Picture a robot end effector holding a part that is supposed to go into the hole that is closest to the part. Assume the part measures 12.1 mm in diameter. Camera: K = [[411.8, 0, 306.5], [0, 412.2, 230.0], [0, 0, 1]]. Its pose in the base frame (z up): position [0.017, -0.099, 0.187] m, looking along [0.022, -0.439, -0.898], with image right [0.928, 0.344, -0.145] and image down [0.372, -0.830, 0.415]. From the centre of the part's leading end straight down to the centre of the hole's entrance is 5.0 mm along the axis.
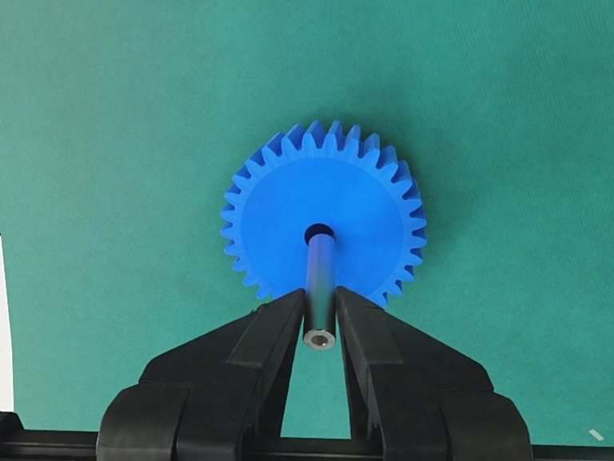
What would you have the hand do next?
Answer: Tilt the part's back end 8 degrees left and 13 degrees to the near side, pivoting on its leading end. Move the part 1.7 mm left. Then slide it straight in.
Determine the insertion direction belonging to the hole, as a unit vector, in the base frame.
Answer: [0.00, 0.00, -1.00]
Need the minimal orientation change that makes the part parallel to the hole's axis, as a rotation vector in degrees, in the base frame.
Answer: [-11, -10, 0]
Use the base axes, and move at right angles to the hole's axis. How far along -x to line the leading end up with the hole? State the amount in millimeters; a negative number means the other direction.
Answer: 1.7
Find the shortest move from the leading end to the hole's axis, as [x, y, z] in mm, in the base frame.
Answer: [-1.7, -0.2, 0.0]
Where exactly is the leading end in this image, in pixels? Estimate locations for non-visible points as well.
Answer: (322,243)
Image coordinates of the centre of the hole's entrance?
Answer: (319,237)
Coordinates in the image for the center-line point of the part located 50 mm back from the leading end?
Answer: (319,332)
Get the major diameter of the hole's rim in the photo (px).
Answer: 30 px
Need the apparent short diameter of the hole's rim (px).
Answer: 26 px
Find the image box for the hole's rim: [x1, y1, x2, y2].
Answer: [305, 224, 334, 251]
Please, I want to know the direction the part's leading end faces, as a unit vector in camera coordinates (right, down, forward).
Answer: [0.05, -0.62, 0.78]
